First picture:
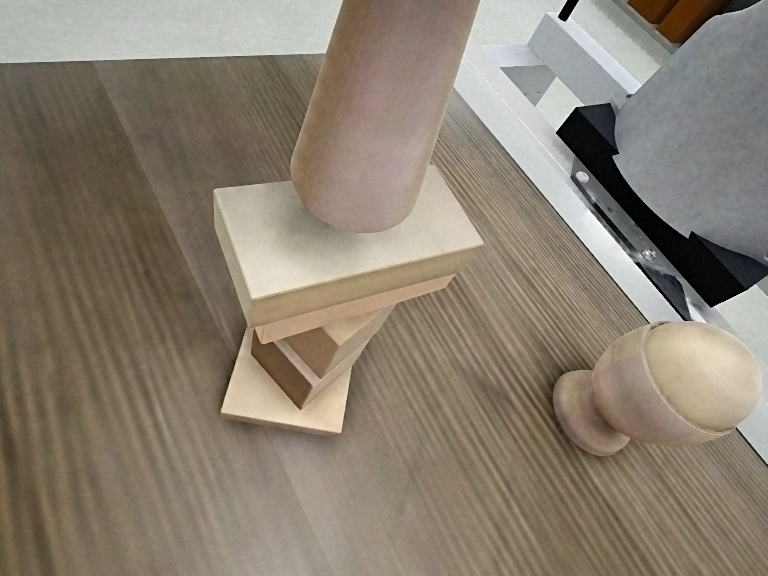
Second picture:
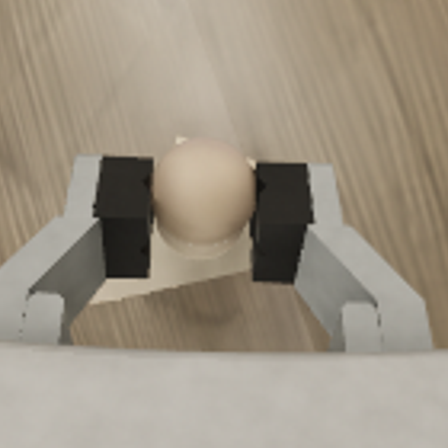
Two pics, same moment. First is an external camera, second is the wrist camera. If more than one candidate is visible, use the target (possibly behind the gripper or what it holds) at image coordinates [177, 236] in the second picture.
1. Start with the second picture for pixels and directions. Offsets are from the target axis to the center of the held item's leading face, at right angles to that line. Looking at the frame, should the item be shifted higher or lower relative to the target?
Lower
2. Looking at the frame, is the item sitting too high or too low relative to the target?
Too high
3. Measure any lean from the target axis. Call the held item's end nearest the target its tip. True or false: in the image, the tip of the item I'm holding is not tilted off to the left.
False
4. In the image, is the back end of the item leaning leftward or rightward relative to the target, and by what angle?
Rightward, 9°
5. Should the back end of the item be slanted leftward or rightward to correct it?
It should be slanted leftward.
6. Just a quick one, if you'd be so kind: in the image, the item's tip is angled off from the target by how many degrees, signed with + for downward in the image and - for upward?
+8°
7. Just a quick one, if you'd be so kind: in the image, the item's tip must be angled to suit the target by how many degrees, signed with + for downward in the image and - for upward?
-8°
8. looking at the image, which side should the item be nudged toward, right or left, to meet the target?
left
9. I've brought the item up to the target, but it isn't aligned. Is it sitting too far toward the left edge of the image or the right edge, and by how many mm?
The right edge, 8.1 mm
